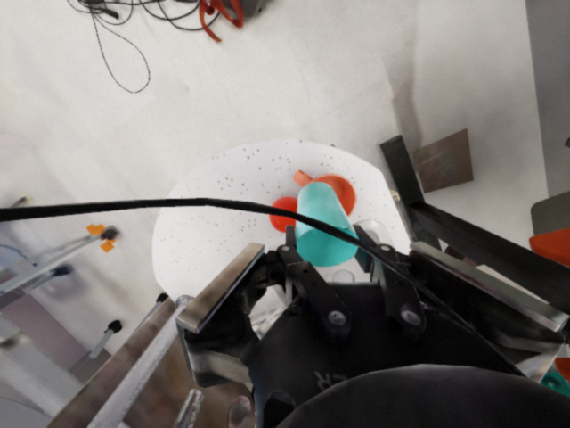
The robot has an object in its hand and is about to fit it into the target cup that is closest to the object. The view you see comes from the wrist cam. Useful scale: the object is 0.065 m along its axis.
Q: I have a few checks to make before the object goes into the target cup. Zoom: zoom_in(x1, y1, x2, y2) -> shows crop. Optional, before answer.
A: zoom_in(260, 140, 400, 280)
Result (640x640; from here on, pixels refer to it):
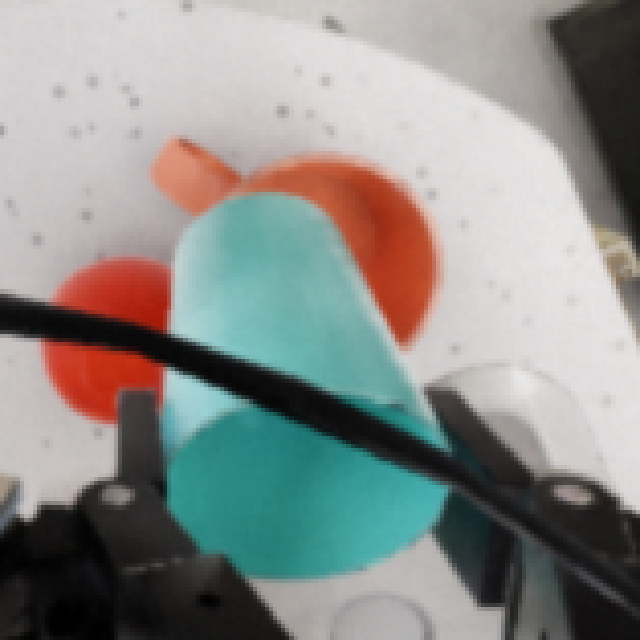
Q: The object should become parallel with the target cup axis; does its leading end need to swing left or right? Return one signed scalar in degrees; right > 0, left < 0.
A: 5
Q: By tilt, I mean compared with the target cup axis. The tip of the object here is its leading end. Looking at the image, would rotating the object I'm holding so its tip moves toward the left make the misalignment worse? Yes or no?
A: Yes
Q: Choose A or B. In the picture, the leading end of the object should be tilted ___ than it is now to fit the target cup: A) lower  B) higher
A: A
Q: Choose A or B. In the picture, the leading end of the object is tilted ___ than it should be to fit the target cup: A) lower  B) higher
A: B
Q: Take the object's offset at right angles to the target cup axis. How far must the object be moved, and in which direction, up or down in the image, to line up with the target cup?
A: 7.1 mm down
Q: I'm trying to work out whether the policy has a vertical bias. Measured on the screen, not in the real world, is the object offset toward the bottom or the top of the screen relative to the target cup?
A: Top
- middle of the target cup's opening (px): (317, 277)
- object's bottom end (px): (258, 262)
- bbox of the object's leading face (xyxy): [174, 189, 344, 326]
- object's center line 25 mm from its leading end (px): (272, 336)
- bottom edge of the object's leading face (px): (250, 326)
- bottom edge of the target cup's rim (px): (309, 384)
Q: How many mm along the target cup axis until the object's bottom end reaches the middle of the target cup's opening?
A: Unclear at this size: about 0 to 20 mm. A closer look would settle it.
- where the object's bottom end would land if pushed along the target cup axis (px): (256, 246)
